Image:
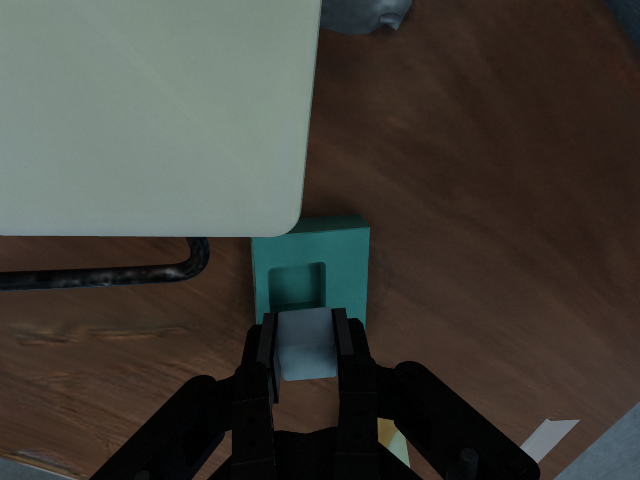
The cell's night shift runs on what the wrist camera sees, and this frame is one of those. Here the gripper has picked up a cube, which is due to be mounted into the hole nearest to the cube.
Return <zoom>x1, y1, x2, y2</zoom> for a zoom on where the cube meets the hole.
<zoom>220, 190, 400, 370</zoom>
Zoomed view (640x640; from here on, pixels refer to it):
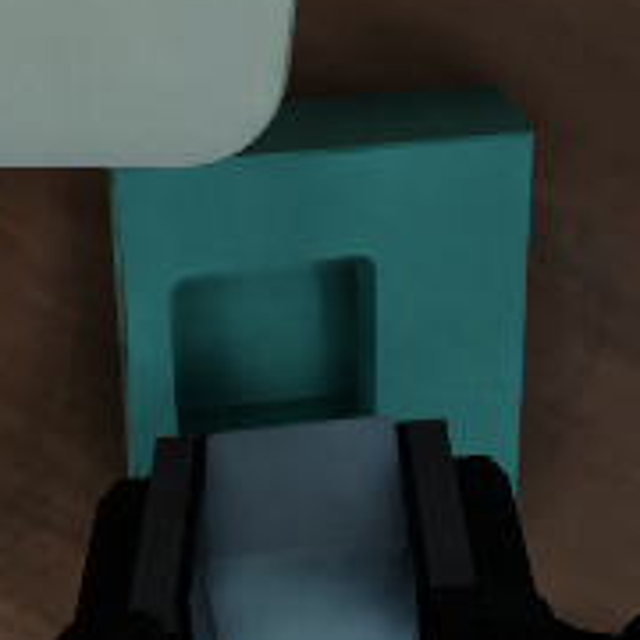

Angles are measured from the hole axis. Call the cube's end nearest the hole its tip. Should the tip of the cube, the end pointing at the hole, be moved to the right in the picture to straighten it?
No

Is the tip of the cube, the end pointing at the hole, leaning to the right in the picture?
Yes

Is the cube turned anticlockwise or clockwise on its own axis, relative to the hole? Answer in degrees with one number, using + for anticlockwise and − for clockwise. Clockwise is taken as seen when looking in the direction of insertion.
+5.4

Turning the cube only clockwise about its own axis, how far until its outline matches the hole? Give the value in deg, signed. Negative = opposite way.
+5.4

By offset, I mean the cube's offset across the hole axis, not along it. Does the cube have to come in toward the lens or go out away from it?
in

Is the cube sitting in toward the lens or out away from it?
out

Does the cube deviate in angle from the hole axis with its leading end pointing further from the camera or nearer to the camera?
Nearer

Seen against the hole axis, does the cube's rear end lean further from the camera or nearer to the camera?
Further

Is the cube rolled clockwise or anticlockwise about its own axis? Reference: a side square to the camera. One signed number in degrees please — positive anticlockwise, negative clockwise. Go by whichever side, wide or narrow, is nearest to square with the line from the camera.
+3.5

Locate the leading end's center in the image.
[305, 481]

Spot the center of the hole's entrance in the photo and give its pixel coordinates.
[275, 359]

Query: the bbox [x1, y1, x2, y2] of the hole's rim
[168, 254, 376, 461]

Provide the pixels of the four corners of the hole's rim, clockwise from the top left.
[168, 274], [376, 254], [375, 437], [178, 461]

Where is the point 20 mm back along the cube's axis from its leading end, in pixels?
[309, 608]

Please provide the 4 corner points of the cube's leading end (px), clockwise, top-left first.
[200, 423], [395, 408], [403, 536], [223, 550]

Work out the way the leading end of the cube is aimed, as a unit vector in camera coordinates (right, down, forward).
[-0.05, -0.64, 0.76]

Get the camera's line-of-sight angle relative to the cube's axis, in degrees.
50.4°

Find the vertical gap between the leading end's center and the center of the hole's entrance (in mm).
26.9 mm

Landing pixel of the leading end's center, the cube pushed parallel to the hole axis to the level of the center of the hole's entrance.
[272, 377]
